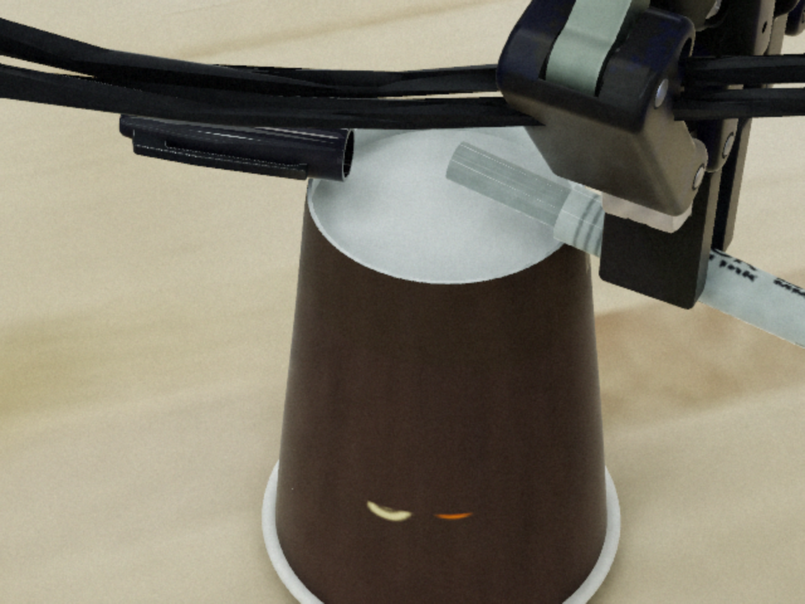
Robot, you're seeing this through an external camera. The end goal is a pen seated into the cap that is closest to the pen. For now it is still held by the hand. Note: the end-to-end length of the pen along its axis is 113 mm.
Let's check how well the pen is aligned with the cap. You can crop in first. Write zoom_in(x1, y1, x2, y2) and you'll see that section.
zoom_in(310, 0, 640, 330)
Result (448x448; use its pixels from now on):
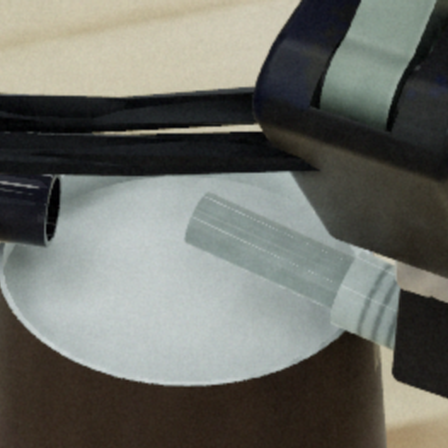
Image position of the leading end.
(197, 217)
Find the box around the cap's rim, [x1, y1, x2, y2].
[46, 177, 60, 240]
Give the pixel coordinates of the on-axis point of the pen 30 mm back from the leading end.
(368, 295)
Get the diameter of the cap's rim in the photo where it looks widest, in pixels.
64 px
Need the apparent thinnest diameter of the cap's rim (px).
11 px
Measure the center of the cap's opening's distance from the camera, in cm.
52.3 cm
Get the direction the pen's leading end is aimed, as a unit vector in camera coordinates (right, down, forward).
[-0.88, -0.41, 0.23]
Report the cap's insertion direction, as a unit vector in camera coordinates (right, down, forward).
[-0.98, -0.15, 0.14]
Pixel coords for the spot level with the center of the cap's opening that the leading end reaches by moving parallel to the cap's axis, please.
(52, 196)
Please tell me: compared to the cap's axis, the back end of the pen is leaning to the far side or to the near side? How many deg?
Near side, 7°
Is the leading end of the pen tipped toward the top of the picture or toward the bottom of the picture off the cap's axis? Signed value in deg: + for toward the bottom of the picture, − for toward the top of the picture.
-16
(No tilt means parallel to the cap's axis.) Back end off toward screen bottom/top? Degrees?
Toward screen bottom, 16°
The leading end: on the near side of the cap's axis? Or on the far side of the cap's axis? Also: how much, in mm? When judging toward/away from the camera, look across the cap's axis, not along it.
Near side, 2.7 mm
